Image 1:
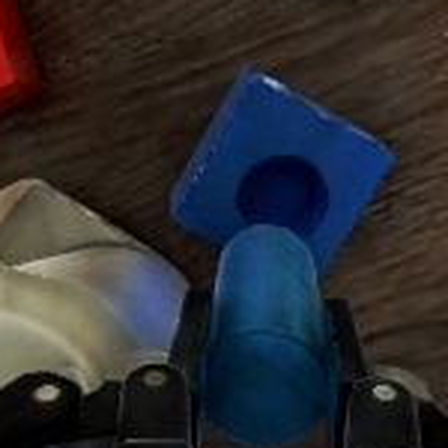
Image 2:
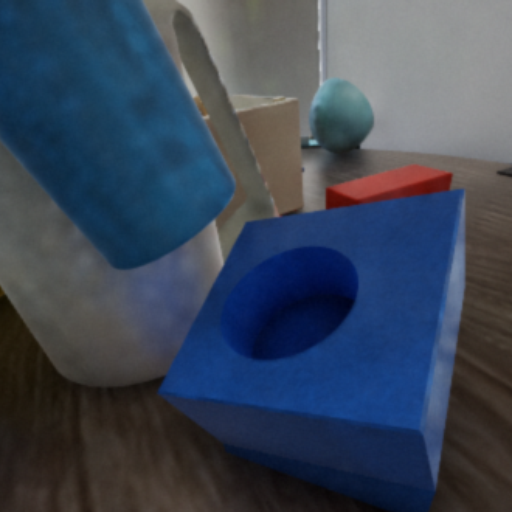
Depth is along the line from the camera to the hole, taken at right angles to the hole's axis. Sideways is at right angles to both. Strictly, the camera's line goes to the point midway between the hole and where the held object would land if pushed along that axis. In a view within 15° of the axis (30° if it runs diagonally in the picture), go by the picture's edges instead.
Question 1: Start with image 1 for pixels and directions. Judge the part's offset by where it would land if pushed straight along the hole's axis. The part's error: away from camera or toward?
Away from the camera.
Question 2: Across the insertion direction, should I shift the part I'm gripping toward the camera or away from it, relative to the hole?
I should shift it toward the camera.
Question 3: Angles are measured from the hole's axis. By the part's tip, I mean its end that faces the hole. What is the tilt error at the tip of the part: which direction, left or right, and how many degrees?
Right, 8°
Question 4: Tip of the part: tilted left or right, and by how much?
Right by 8°
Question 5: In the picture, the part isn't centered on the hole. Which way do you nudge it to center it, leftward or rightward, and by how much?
Rightward, 12.5 mm
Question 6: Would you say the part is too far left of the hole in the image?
Yes
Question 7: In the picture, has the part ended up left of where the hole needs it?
Yes
